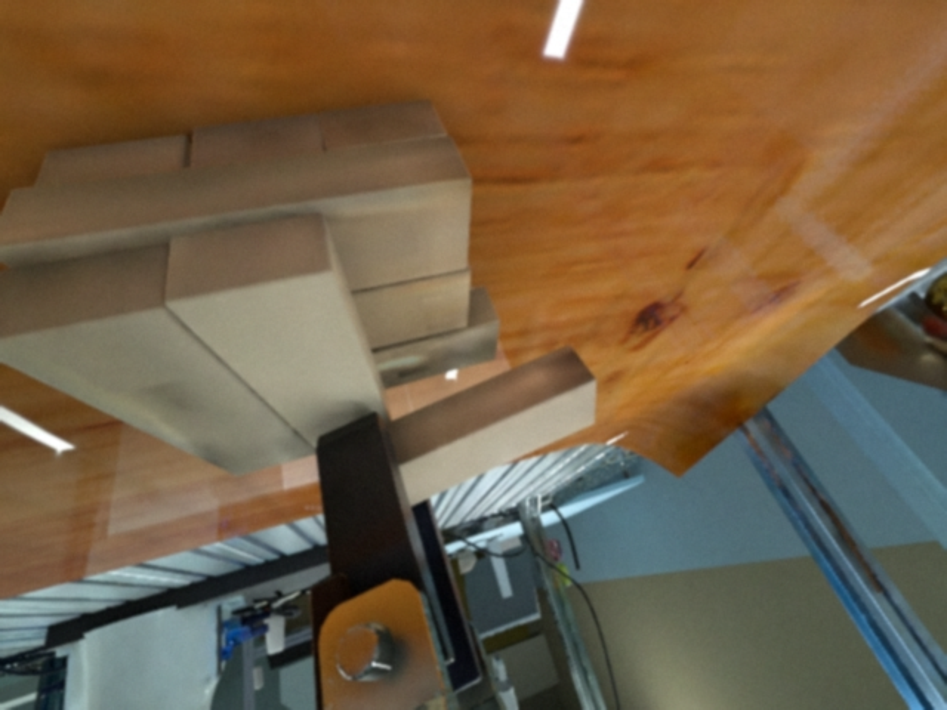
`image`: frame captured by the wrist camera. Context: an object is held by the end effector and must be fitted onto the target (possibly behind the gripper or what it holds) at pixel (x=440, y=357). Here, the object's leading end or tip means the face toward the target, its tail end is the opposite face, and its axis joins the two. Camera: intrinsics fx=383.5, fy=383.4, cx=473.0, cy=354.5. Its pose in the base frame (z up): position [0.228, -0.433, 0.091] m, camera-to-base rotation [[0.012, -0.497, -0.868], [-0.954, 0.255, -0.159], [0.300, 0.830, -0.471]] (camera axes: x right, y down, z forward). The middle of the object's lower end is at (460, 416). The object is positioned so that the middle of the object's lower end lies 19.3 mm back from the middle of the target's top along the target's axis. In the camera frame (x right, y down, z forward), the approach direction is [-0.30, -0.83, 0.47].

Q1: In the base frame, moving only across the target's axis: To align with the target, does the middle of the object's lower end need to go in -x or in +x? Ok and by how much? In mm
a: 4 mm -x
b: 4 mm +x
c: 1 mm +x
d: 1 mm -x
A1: b

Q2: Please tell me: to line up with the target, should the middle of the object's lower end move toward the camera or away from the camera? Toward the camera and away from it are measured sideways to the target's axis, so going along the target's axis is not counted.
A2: Toward

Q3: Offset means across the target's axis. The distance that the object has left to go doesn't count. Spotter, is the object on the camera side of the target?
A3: No

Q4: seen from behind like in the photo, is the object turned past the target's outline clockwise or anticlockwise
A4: anticlockwise

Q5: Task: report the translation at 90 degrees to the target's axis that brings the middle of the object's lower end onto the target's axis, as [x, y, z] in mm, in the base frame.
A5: [4.0, 0.9, 0.0]

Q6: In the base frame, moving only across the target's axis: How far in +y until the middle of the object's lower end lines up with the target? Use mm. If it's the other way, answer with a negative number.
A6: +1

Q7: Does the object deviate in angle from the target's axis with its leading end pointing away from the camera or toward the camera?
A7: Away

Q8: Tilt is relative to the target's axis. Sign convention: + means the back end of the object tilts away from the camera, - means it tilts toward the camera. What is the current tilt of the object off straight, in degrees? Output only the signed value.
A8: -14

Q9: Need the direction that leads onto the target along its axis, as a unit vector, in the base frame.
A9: [0.00, 0.00, -1.00]

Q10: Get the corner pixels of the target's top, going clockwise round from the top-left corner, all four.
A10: (369, 354), (502, 320), (496, 360), (385, 390)

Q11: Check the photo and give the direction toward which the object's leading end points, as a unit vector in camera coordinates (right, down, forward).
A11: [-0.34, -0.67, 0.66]

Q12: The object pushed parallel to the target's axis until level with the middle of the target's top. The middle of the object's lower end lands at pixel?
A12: (443, 363)

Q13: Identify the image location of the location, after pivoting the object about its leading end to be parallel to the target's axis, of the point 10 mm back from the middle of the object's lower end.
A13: (470, 446)
